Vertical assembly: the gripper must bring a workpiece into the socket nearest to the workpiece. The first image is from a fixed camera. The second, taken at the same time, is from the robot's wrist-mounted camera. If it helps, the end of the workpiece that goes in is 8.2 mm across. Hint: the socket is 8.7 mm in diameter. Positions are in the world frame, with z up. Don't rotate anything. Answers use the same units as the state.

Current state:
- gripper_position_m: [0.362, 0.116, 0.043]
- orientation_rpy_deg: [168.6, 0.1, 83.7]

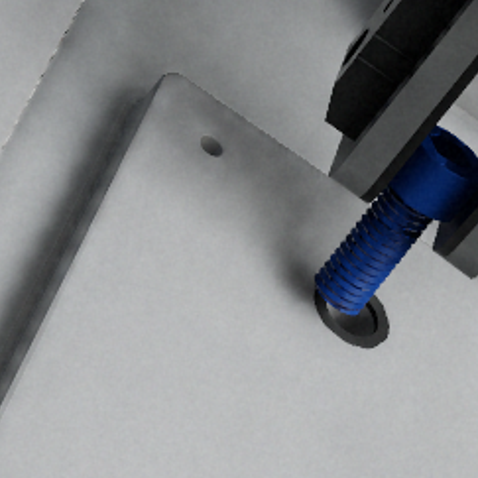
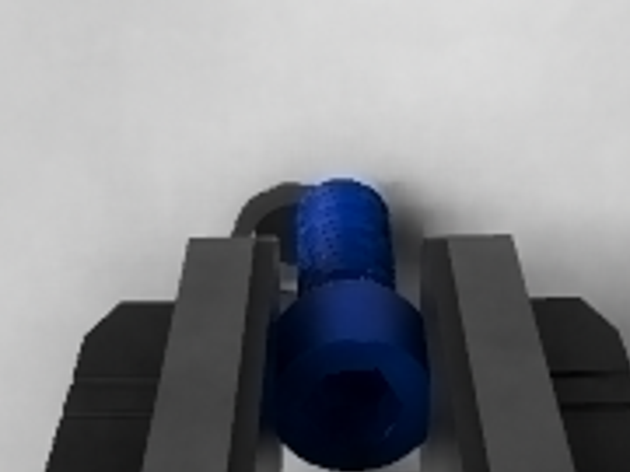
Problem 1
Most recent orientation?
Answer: [168.6, 0.1, 83.7]

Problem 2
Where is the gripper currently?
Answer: [0.362, 0.116, 0.043]

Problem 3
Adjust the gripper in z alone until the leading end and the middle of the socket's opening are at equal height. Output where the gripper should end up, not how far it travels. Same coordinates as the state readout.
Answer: [0.362, 0.116, 0.039]

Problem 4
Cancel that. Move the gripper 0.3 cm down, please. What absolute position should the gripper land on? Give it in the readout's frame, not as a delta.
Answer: [0.362, 0.116, 0.040]
